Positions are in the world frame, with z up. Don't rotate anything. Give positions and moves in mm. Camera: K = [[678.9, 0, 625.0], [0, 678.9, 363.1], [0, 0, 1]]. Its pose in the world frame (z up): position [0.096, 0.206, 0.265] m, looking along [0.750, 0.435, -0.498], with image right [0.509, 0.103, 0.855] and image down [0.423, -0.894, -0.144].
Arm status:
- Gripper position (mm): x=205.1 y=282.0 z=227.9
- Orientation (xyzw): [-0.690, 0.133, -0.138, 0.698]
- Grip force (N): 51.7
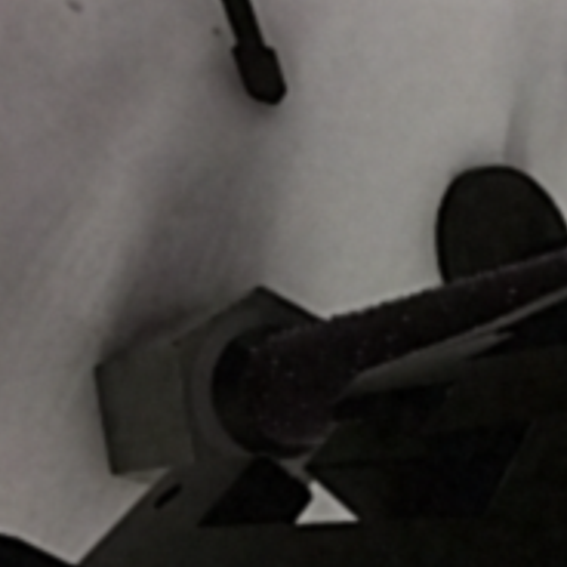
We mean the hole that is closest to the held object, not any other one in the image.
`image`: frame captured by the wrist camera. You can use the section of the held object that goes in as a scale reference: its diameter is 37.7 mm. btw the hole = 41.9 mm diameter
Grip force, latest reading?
51.7 N
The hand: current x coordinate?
205.1
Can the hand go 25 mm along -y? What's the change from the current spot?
x=0.0 y=-25.0 z=0.0
